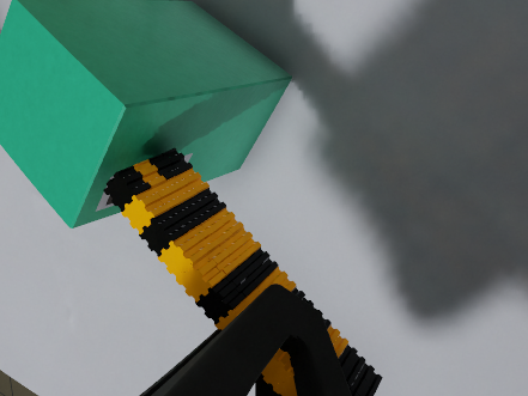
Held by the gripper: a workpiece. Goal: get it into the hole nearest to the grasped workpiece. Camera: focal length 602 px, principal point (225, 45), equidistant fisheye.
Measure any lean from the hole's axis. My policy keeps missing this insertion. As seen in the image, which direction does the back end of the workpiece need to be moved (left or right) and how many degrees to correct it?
Right, 6 degrees
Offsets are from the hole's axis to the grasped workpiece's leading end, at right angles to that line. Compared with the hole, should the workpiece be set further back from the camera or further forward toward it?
Further back
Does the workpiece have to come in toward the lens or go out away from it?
out
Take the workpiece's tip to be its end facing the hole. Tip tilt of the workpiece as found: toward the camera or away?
As found, the tip is tilted 13° toward the camera.
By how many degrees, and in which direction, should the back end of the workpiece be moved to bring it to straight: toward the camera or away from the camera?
13°, toward the camera
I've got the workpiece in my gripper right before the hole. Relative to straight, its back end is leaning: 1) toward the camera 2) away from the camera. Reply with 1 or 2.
2
